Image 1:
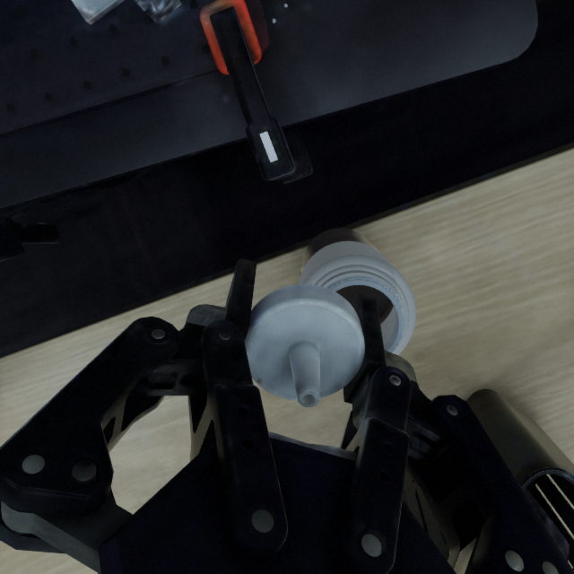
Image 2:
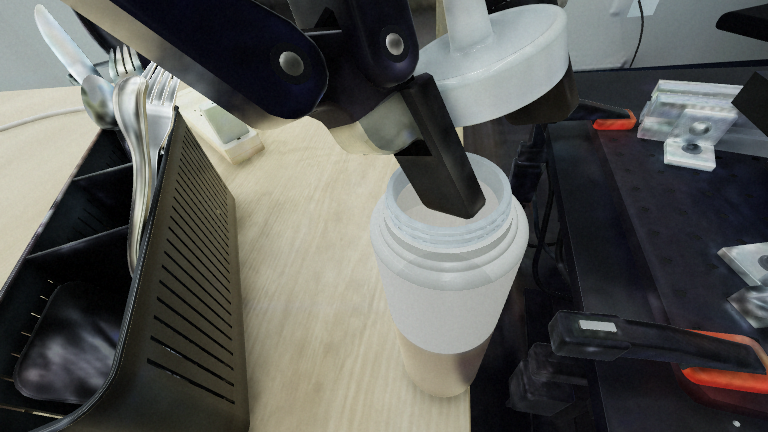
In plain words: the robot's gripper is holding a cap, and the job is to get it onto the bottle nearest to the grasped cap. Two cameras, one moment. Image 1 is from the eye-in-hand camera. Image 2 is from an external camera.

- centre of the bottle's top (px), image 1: [358, 324]
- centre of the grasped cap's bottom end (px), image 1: [302, 336]
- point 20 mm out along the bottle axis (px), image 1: [362, 340]
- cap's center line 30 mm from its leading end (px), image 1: [308, 391]
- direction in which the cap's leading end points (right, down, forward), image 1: [-0.03, -0.45, 0.89]
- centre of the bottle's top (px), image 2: [446, 185]
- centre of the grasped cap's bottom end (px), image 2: [480, 85]
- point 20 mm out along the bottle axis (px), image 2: [448, 119]
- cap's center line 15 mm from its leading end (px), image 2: [467, 24]
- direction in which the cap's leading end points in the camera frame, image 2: [0.40, 0.67, 0.62]
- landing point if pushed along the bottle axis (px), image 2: [473, 146]
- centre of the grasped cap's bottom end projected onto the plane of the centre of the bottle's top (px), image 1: [303, 321]
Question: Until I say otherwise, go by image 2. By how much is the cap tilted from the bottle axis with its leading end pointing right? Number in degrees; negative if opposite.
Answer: 16.5
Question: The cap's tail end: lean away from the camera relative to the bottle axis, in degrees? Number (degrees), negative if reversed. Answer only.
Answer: 0.2
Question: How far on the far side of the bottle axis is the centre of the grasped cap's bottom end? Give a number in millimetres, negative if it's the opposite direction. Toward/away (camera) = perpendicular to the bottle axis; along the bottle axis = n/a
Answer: 19.2
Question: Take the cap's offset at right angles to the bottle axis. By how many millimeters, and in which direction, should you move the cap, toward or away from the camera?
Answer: 19.2 mm toward the camera
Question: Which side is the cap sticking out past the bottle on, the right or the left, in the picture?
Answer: right
